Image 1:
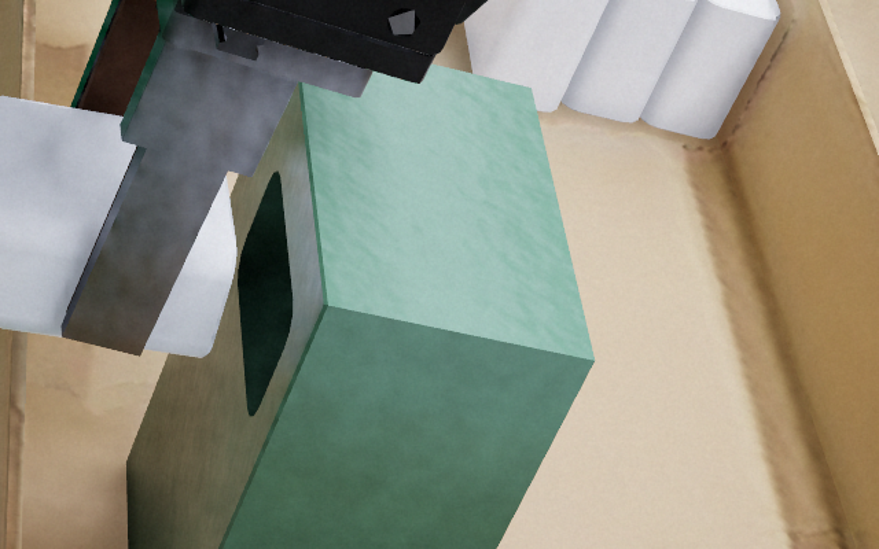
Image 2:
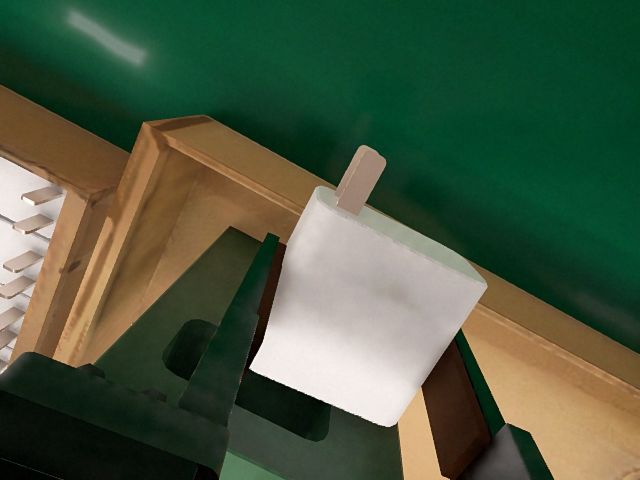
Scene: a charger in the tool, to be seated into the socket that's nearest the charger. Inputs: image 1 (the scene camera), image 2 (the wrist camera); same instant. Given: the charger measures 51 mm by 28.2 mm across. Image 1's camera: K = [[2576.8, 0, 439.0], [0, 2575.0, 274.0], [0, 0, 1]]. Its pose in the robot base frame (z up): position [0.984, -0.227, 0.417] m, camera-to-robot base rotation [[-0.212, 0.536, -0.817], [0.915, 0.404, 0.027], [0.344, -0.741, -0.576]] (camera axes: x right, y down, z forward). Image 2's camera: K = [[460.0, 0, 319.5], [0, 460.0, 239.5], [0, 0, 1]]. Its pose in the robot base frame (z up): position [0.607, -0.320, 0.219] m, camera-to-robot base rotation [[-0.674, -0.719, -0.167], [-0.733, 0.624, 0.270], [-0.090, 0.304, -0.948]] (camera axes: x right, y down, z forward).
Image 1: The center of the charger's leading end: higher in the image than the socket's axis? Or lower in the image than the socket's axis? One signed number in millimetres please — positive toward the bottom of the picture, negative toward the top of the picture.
-7
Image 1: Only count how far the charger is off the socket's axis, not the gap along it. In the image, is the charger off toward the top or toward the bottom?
Top
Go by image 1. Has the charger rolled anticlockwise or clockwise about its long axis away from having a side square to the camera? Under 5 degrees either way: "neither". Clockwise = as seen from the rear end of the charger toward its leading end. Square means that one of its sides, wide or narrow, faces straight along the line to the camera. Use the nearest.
clockwise
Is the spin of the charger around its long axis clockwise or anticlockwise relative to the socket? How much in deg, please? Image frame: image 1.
5.0 degrees anticlockwise
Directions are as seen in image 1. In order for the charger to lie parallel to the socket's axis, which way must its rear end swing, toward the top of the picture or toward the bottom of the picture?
up
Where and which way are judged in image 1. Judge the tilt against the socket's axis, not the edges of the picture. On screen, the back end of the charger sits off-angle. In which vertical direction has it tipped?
Down
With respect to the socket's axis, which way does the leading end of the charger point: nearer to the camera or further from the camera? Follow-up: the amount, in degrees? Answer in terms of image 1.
1.2 degrees nearer
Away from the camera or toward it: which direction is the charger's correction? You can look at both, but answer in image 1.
Toward the camera.
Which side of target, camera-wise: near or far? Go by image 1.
Far.
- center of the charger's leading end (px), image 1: (213, 243)
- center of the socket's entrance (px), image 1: (264, 291)
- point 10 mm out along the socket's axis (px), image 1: (216, 281)
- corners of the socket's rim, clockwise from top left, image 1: (278, 157), (295, 322), (248, 431), (236, 263)
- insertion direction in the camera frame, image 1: [0.93, 0.20, 0.30]
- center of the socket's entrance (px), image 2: (253, 375)
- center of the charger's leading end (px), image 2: (317, 371)
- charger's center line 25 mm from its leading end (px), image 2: (357, 304)
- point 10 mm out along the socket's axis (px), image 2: (267, 350)
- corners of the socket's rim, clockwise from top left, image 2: (192, 313), (333, 384), (326, 449), (153, 363)
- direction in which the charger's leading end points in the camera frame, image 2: [-0.46, 0.85, 0.26]
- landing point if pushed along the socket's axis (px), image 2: (304, 392)
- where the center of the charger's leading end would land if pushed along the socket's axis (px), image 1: (254, 252)
